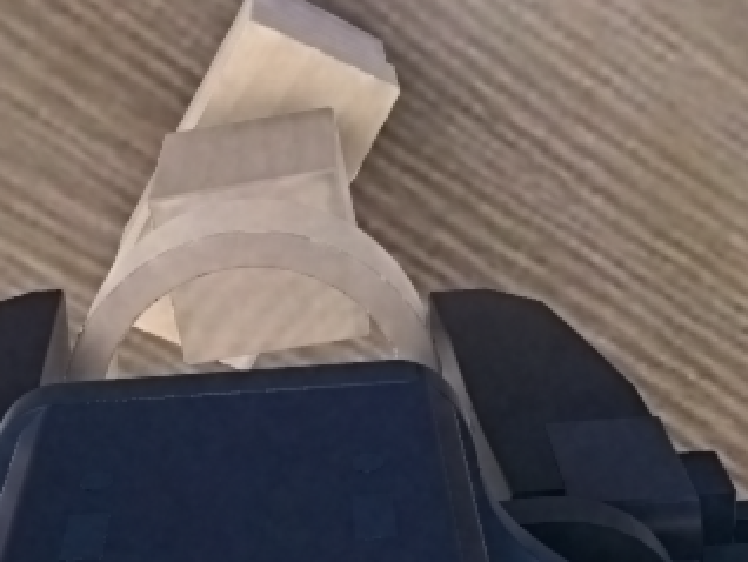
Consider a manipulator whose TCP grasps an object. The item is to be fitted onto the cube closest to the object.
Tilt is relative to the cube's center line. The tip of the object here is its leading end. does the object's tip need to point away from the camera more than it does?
no

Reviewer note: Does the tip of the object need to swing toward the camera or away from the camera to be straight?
The tip needs to swing 8° toward the camera.

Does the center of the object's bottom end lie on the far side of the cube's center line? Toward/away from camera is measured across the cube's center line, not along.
no

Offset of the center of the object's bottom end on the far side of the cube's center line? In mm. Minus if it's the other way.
-9.4

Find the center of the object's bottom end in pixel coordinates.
(258, 367)

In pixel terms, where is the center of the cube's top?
(259, 270)

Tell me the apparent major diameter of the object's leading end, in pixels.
354 px

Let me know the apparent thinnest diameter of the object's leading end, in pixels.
333 px

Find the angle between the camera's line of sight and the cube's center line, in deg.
24°

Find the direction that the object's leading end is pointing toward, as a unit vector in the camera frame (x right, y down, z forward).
[-0.07, -0.11, 0.99]

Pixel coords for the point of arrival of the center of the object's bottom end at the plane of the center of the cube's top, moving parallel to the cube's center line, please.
(266, 213)

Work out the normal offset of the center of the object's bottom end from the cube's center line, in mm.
9.4 mm
